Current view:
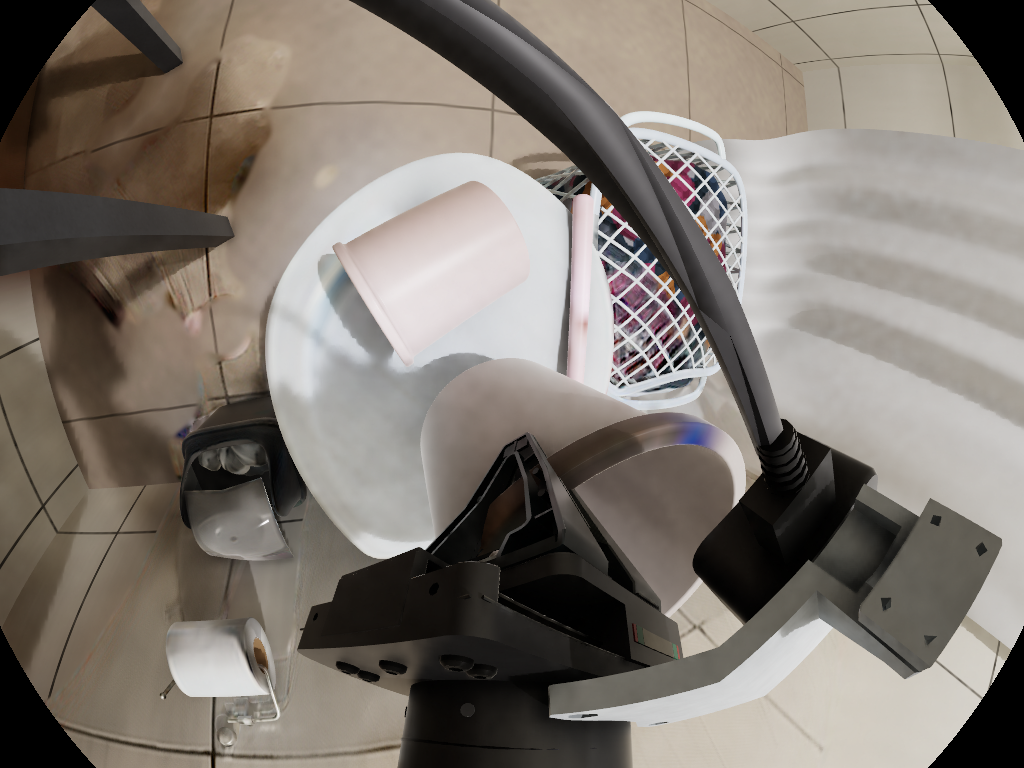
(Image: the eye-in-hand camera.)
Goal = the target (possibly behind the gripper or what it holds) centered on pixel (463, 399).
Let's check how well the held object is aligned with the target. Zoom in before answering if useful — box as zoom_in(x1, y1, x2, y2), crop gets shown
zoom_in(260, 120, 690, 550)
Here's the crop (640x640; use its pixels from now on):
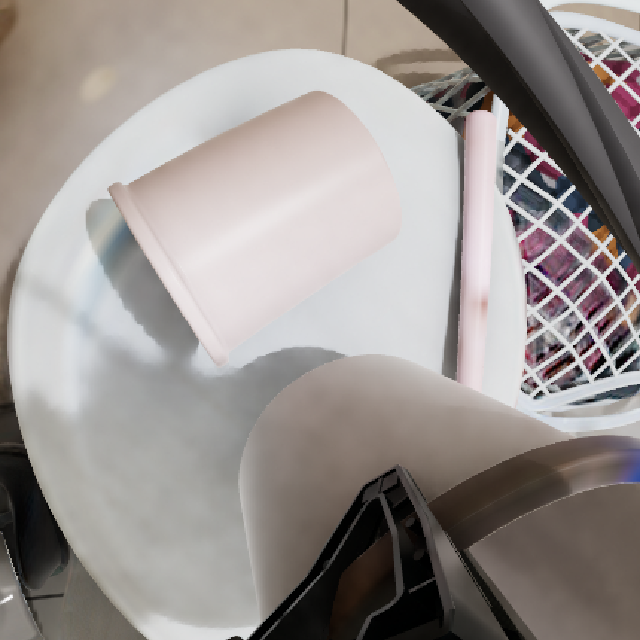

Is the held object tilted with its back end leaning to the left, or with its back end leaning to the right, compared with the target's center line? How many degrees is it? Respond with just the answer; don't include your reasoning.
Left, 0.8°

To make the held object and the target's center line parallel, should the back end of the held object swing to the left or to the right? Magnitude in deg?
Right, 0.8°

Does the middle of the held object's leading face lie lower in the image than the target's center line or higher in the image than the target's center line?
Lower

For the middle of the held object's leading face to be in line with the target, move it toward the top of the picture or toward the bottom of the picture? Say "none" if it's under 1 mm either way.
Up

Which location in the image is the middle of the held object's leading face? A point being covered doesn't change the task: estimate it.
(359, 470)

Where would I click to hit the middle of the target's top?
(302, 416)

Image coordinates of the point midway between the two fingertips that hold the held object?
(398, 492)

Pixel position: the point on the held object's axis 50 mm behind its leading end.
(394, 516)

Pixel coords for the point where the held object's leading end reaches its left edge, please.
(238, 491)

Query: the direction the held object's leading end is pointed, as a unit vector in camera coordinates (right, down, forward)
[-0.37, -0.35, 0.86]

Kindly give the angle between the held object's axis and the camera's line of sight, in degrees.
35.0°

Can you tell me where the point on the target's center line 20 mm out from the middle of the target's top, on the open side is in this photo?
(311, 428)

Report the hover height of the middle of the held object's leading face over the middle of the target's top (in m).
0.074 m

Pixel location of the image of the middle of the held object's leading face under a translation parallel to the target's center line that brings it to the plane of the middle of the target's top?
(319, 420)

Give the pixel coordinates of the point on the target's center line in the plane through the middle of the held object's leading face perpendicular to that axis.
(339, 465)
